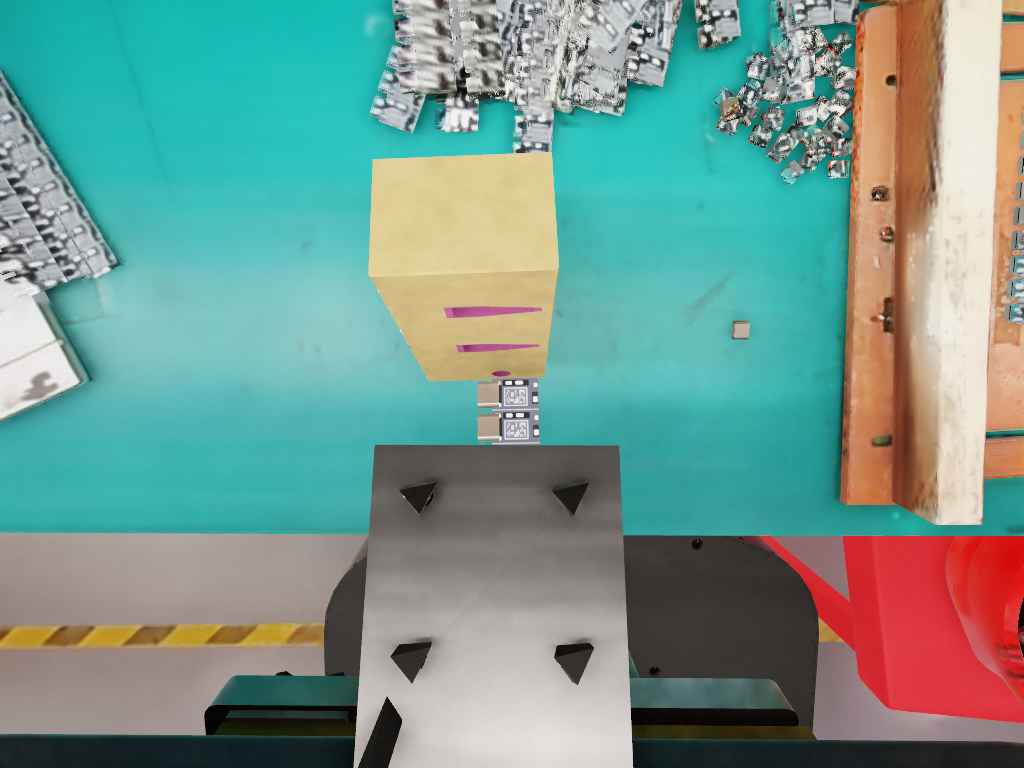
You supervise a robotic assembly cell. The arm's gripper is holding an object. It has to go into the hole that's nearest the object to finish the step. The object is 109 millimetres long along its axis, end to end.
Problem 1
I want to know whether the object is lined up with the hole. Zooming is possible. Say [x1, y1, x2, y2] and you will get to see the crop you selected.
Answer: [430, 310, 590, 470]
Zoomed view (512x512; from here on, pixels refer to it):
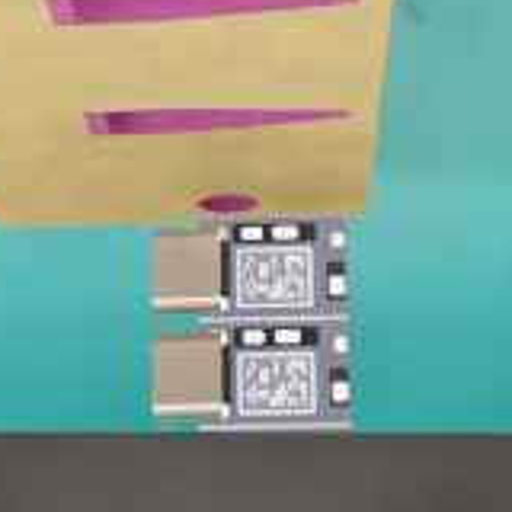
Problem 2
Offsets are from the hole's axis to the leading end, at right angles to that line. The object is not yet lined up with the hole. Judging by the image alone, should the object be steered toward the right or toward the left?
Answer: Toward the left
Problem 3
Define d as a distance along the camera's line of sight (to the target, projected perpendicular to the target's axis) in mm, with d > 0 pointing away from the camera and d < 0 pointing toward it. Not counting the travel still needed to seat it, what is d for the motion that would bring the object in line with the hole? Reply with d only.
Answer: 2
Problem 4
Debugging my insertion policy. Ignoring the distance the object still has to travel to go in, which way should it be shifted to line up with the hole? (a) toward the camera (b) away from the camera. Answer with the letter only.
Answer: b
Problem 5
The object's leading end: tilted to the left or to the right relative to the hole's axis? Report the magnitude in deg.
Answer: 0 degrees
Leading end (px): (249, 217)
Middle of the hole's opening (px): (217, 119)
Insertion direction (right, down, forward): [-0.03, -0.96, 0.28]
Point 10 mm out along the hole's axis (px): (220, 210)
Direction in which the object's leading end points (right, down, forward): [-0.03, -0.96, 0.28]
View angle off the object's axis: 73 degrees
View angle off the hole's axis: 70 degrees
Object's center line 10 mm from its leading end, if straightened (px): (252, 312)
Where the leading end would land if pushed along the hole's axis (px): (245, 112)
